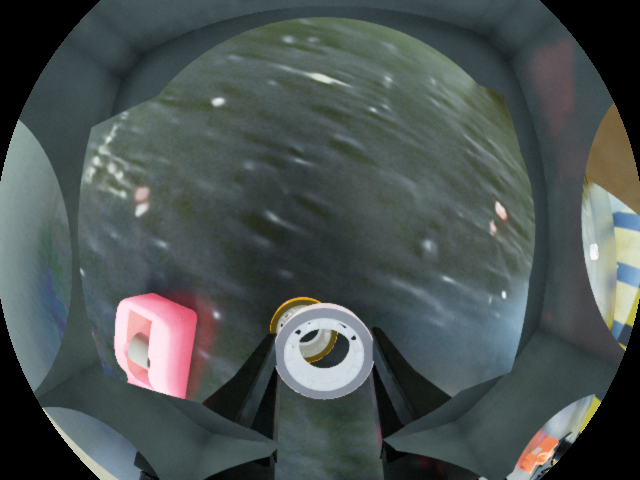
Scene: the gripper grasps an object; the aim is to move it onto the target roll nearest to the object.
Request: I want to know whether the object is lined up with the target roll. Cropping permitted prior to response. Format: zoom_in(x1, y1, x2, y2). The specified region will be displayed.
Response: zoom_in(250, 260, 410, 420)
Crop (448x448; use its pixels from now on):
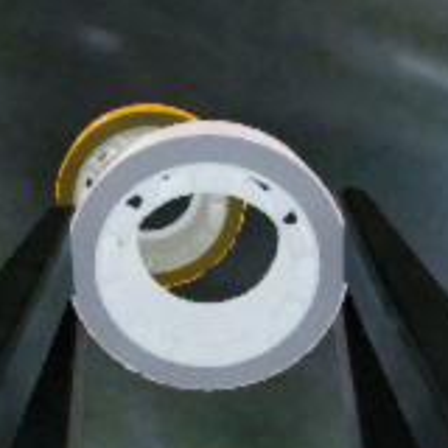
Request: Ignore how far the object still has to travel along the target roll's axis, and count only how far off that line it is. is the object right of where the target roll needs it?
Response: yes
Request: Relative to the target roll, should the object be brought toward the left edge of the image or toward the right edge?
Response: It should be brought toward the left edge.
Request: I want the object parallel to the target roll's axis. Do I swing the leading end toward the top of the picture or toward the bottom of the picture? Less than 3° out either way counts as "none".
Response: none
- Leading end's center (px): [208, 239]
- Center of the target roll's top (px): [151, 202]
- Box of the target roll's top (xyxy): [55, 108, 245, 289]
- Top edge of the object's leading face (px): [208, 120]
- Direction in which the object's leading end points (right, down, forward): [0.03, 0.18, 0.98]
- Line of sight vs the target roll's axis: 14°
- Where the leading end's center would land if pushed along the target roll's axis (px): [190, 202]
